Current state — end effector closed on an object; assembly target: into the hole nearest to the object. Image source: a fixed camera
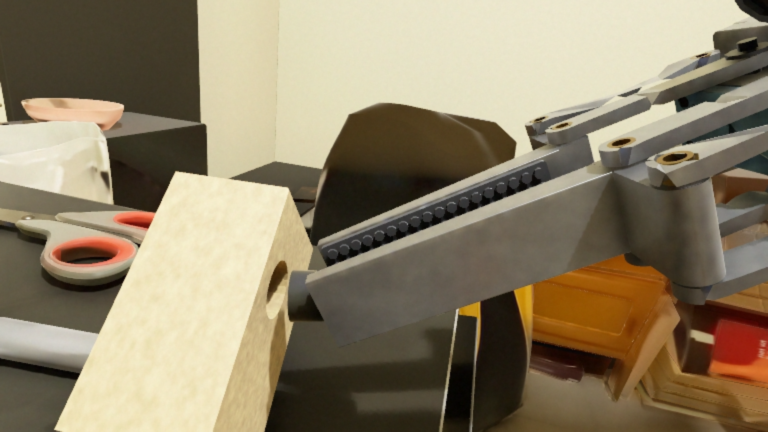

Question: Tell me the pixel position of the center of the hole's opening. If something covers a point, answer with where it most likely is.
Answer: [277, 289]
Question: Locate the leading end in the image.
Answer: [292, 295]
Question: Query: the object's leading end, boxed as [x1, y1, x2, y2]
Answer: [287, 269, 296, 321]
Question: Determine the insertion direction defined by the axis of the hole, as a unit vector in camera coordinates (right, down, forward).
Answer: [-0.99, -0.15, 0.09]
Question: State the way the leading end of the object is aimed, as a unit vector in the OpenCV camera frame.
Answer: [-1.00, -0.02, -0.03]
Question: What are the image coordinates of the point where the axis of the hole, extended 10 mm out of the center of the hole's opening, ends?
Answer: [309, 294]
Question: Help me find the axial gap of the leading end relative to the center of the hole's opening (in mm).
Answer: 5.8 mm
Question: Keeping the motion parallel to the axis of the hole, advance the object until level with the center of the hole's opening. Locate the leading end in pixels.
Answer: [273, 292]
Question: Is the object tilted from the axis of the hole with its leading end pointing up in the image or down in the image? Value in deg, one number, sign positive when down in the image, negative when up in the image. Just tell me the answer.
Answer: 9
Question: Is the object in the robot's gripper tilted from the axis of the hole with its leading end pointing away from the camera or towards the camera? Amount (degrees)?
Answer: Towards, 5 deg
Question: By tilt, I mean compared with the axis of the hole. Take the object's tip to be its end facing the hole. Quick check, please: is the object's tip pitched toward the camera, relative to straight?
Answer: Yes
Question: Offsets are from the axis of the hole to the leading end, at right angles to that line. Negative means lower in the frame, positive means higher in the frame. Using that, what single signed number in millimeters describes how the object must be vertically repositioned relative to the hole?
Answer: +1.1 mm
